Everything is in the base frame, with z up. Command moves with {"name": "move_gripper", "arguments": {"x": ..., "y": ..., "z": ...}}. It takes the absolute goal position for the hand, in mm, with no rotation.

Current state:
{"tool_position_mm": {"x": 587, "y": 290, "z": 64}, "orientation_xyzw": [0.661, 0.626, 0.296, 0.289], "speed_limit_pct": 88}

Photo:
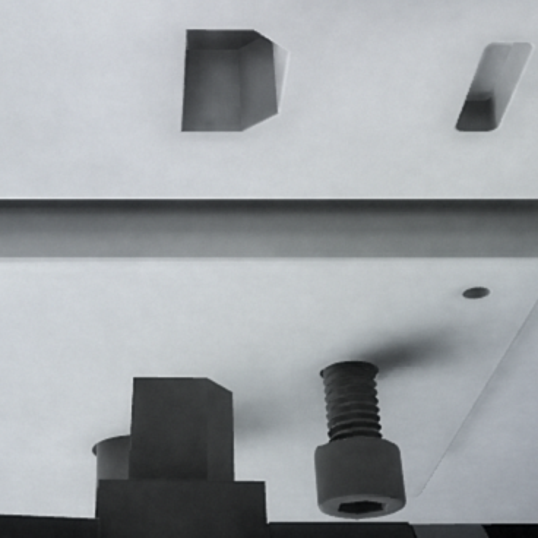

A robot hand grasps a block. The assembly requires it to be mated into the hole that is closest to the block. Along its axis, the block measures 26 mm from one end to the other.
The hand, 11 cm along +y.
{"name": "move_gripper", "arguments": {"x": 587, "y": 400, "z": 64}}

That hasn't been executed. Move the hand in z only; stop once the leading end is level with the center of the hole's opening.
{"name": "move_gripper", "arguments": {"x": 587, "y": 290, "z": 30}}
